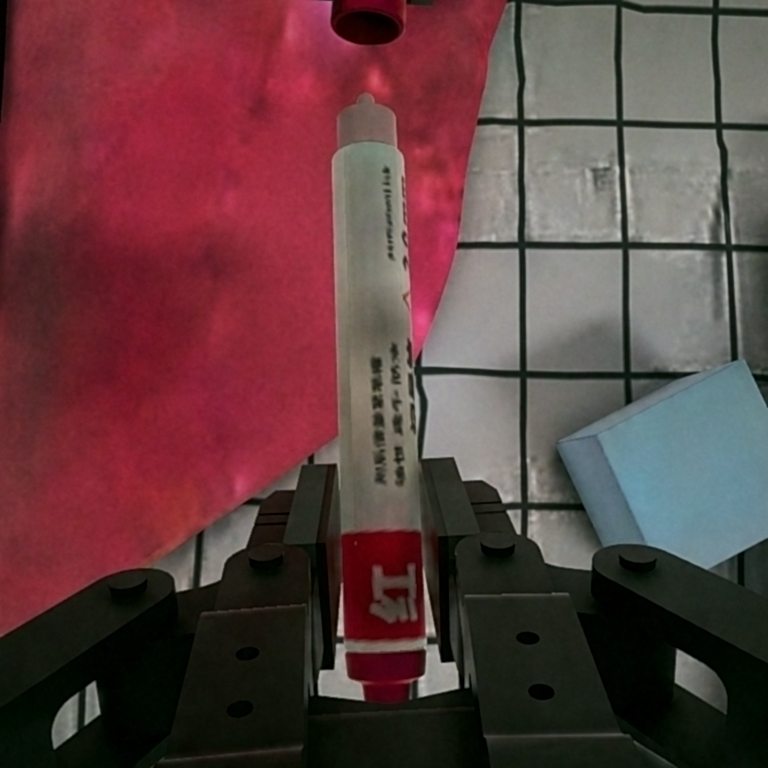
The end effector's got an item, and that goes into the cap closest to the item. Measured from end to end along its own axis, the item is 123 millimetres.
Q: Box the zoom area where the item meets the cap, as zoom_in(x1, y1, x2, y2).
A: zoom_in(190, 0, 610, 420)
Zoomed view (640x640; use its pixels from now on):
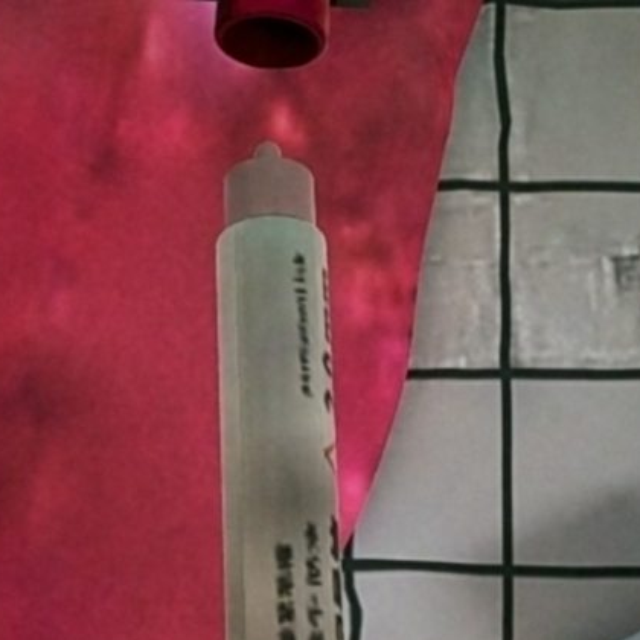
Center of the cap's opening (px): [270, 43]
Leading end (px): [267, 143]
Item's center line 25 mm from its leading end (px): [273, 307]
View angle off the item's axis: 57°
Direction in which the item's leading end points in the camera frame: [-0.04, -0.97, 0.23]
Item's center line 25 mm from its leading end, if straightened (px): [257, 317]
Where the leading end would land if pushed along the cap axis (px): [273, 34]
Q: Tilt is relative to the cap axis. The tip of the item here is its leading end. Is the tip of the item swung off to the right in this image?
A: No.
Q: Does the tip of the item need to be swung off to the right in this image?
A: Yes.
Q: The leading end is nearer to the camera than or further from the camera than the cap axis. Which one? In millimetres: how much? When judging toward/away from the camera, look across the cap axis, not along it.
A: 2.3 mm nearer
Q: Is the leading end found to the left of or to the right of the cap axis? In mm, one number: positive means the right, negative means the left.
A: 0.3
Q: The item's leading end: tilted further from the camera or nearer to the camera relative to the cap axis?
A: Further
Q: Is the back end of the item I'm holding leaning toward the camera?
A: Yes.
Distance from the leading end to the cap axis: 2.3 mm
